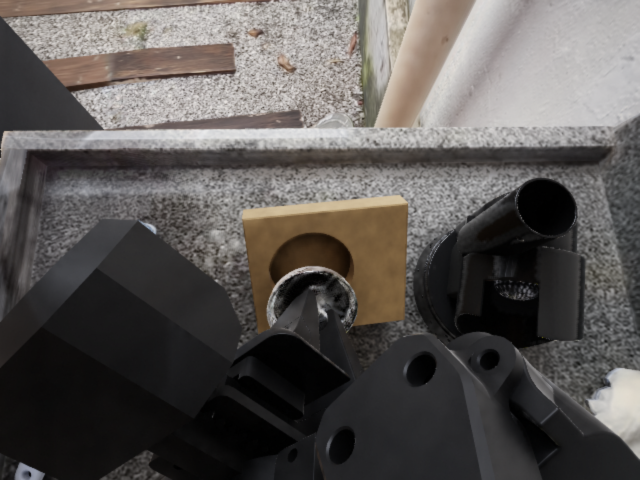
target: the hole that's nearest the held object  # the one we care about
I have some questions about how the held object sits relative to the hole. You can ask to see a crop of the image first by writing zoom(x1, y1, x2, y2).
zoom(230, 170, 410, 350)
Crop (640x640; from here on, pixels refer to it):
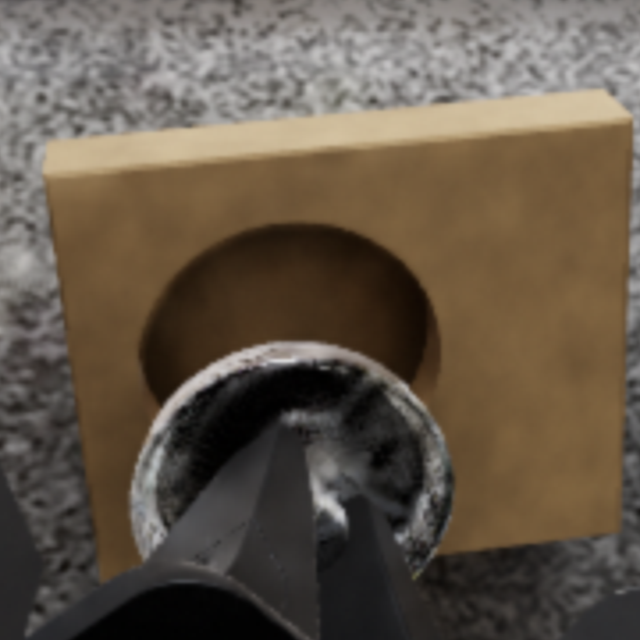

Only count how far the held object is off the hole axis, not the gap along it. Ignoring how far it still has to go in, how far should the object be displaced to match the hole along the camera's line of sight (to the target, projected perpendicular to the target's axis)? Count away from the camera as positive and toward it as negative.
-6.7 mm

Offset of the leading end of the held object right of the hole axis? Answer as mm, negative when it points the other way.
-3.8

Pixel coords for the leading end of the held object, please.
[288, 472]

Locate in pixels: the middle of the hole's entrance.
[291, 364]

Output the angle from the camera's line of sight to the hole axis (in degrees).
28°

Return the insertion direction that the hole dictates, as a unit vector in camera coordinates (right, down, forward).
[-0.13, -0.38, 0.91]

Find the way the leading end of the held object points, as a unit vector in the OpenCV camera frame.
[-0.13, -0.39, 0.91]

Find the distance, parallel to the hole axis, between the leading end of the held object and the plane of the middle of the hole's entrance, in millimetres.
19.1 mm

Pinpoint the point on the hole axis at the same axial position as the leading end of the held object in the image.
[306, 426]

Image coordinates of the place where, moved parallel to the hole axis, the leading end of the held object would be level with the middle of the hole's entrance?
[275, 407]
